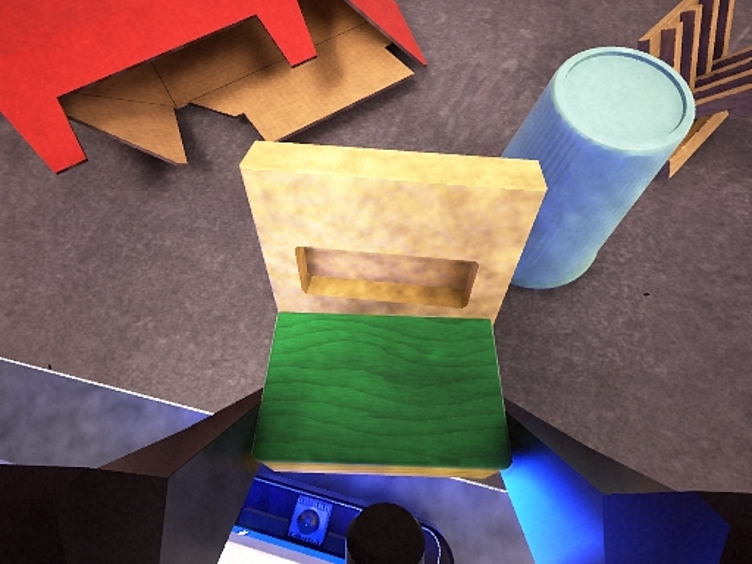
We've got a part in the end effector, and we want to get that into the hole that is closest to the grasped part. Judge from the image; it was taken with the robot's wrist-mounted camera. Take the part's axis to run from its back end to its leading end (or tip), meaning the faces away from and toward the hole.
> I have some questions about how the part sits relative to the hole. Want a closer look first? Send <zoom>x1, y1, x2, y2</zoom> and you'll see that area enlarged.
<zoom>100, 120, 520, 540</zoom>
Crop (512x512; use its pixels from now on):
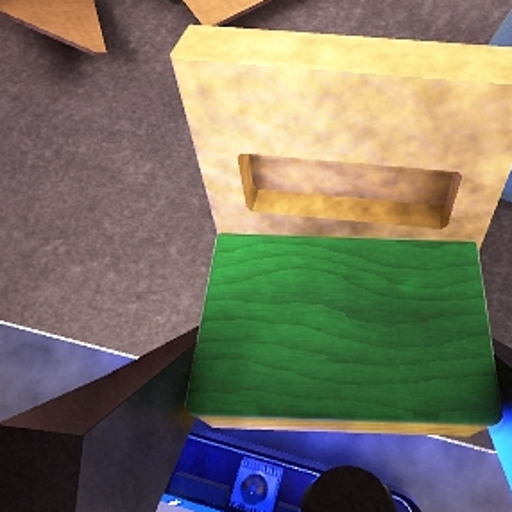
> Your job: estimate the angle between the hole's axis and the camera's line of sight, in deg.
47°
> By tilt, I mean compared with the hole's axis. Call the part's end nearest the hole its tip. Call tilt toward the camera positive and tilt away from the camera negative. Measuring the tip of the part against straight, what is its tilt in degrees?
+10°
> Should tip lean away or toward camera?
away
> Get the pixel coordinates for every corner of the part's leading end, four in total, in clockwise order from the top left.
(215, 230), (478, 238), (456, 277), (232, 270)
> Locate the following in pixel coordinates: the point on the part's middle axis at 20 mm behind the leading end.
(344, 321)
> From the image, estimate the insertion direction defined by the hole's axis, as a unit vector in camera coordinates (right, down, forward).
[0.11, -0.73, 0.68]
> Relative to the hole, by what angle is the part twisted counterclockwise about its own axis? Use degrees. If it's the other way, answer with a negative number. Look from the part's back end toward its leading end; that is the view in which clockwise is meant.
0
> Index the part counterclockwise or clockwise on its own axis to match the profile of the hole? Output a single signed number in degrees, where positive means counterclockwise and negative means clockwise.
0
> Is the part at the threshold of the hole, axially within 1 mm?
no
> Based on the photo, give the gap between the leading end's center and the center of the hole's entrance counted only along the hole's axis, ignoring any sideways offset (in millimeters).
29.6 mm
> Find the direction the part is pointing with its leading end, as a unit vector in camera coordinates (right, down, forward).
[0.03, -0.84, 0.54]
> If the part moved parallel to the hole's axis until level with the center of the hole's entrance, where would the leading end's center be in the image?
(353, 184)
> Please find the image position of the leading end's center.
(345, 255)
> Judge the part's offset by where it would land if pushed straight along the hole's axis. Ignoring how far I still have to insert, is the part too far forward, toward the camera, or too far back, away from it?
It's too far forward.
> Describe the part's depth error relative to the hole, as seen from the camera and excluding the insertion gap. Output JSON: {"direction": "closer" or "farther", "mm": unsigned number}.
{"direction": "closer", "mm": 4.5}
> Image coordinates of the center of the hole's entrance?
(346, 193)
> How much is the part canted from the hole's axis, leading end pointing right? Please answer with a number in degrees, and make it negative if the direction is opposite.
-5
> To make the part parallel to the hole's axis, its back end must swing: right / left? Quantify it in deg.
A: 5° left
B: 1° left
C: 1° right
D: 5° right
A
